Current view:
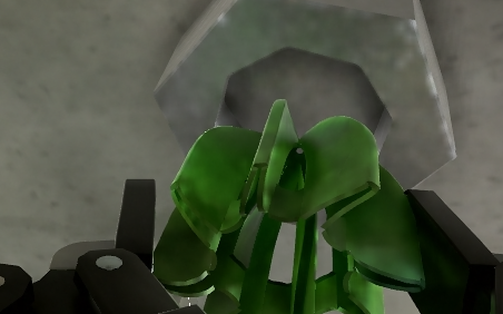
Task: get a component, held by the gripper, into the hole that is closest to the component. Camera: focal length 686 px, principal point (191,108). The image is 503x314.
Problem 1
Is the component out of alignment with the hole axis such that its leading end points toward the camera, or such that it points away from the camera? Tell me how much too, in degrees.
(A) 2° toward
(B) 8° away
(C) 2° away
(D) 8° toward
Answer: C

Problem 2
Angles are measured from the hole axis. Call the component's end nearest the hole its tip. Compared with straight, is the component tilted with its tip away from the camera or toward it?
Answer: It's tilted with its tip away from the camera.

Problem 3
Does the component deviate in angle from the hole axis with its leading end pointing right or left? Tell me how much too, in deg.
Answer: 0°

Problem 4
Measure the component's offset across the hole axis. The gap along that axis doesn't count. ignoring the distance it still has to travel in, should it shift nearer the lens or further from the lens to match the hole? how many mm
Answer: further from the lens, 2.4 mm

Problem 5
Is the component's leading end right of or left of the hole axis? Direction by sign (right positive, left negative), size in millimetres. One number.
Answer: 1.0

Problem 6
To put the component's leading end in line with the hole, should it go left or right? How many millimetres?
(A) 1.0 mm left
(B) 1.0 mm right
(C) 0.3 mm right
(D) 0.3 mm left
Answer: A

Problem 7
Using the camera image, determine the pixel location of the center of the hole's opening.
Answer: (300,125)

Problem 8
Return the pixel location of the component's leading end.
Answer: (299,150)

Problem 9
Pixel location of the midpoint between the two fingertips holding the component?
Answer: (273,214)

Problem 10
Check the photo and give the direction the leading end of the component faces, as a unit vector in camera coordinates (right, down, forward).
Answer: [0.23, -0.50, 0.84]

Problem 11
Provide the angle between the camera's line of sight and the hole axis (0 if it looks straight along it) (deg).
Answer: 34

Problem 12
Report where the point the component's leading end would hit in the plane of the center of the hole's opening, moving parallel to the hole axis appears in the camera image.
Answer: (304,119)

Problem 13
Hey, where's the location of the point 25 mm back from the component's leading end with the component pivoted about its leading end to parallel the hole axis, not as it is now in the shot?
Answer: (290,210)

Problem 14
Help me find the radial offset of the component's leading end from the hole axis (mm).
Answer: 2.6
